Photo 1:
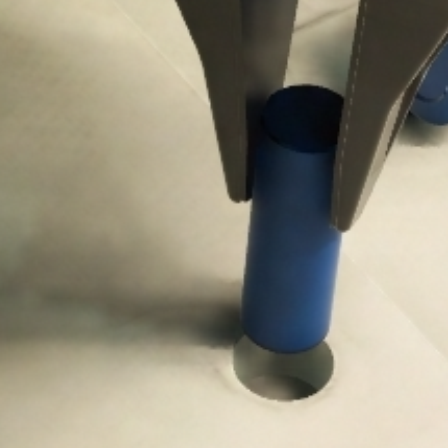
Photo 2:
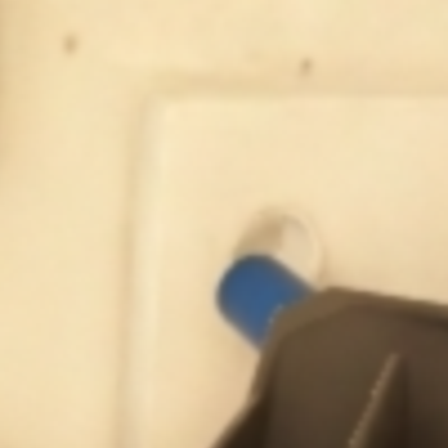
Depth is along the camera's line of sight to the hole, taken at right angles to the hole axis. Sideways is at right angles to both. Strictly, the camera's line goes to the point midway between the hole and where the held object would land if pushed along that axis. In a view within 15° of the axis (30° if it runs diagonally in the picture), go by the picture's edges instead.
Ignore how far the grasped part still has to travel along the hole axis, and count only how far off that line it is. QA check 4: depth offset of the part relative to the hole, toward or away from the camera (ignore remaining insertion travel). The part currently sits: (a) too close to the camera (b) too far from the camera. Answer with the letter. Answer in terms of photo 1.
b

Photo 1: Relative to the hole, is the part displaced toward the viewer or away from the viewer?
Away from the viewer

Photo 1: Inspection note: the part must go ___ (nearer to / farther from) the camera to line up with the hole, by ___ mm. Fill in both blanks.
Nearer to, 7.6 mm
